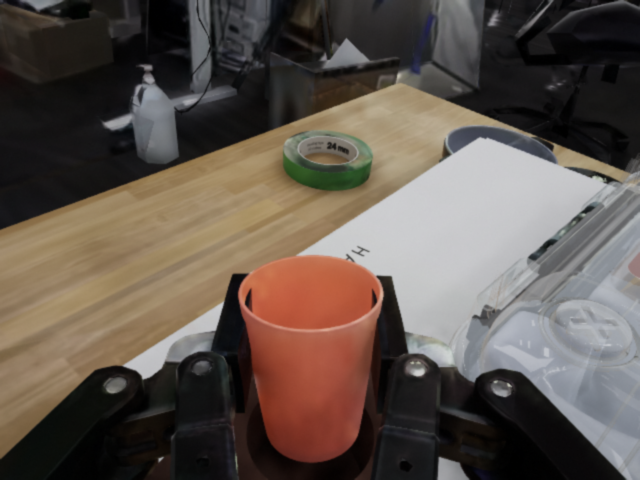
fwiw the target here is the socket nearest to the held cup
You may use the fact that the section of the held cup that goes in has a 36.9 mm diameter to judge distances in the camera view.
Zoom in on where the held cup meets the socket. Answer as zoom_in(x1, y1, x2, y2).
zoom_in(180, 210, 450, 480)
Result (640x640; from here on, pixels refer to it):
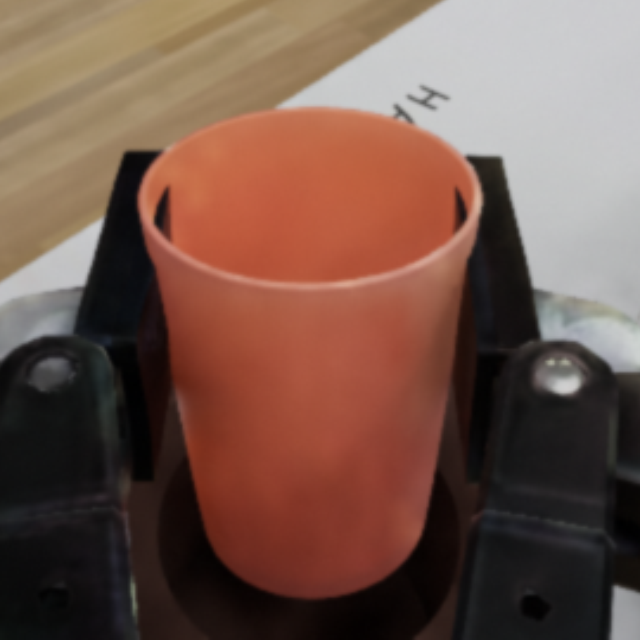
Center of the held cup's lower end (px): (315, 514)
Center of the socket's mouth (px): (310, 524)
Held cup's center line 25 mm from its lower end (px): (313, 368)
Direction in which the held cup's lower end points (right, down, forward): [0.01, 0.90, 0.43]
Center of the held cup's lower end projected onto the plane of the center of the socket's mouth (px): (313, 529)
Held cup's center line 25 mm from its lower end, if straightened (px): (330, 398)
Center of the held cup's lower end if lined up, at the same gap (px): (311, 509)

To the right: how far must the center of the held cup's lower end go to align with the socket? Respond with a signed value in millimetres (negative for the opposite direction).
-1

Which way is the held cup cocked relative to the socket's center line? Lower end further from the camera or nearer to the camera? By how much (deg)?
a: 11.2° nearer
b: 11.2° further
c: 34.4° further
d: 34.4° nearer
a

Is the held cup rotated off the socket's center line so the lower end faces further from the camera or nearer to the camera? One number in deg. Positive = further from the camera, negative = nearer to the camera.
-11.2

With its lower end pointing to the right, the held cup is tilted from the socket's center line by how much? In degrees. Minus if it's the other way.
6.2

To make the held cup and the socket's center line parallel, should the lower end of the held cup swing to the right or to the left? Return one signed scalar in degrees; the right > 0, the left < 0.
-6.2

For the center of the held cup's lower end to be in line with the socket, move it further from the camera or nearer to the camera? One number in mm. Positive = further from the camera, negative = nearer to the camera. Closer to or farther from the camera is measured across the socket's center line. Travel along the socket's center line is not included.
1

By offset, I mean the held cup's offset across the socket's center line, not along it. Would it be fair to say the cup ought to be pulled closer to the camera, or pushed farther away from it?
pushed
